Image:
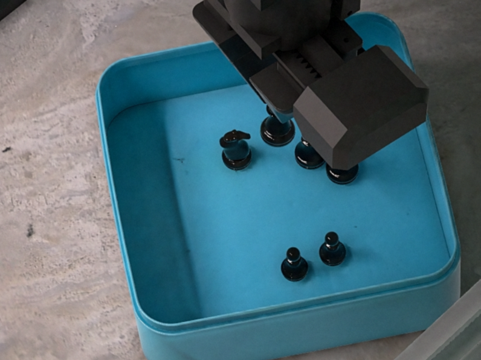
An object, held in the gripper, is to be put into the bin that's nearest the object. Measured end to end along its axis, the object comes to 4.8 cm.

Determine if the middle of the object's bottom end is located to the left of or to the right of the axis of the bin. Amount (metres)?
0.0049 m right
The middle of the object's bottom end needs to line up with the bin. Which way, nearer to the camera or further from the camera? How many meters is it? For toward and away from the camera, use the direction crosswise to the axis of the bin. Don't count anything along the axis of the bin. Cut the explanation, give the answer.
0.0169 m nearer
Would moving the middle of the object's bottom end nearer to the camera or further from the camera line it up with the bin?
Nearer
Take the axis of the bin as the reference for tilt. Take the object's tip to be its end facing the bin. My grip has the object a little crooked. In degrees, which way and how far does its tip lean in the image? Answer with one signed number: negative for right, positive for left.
4°
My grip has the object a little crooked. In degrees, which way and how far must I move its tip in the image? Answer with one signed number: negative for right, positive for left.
-4°
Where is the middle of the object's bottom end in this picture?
(277, 133)
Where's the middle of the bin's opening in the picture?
(272, 162)
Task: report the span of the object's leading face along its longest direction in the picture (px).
35
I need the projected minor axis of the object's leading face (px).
29
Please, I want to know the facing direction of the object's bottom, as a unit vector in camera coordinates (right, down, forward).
[0.03, 0.53, 0.85]
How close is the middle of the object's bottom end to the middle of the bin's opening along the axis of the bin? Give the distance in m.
0.0035 m
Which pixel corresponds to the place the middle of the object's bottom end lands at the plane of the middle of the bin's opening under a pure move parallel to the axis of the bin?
(277, 136)
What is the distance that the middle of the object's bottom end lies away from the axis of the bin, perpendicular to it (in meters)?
0.0176
